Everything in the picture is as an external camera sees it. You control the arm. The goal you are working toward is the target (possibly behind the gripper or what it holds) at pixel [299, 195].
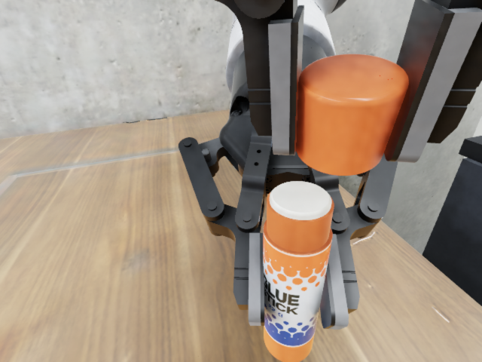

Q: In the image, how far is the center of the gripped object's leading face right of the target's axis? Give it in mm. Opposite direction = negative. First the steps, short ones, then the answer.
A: Lower end at (337, 146), target at (299, 195)
Gap along the axis ≈ 19.5 mm
Pushed straight on, it lands at (330, 195)
Its miss has a component of 30.2 px right
Scale that way ≈ 2.8 px/mm
Offset = 30.2 / 2.8 = 10.8 mm
So: +10.8
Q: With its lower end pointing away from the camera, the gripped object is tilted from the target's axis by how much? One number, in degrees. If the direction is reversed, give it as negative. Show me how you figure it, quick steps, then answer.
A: If it were straight, the gripped object would be seen about 67° from end-on
It's seen about 51° from end-on
Its back end leans 67 - 51 = 16° closer to the camera, so its lower end points farther from the camera
So: +16
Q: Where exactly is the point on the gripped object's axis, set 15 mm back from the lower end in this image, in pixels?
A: (345, 105)
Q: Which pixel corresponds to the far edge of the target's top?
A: (302, 179)
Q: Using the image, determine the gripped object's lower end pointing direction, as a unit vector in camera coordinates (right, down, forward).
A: [0.12, 0.68, 0.73]
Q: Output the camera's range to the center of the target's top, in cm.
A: 10.0 cm
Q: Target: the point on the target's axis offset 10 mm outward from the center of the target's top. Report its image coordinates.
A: (301, 171)
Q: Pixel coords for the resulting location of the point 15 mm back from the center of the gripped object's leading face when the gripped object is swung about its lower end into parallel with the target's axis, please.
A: (344, 100)
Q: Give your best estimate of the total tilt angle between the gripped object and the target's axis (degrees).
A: 17
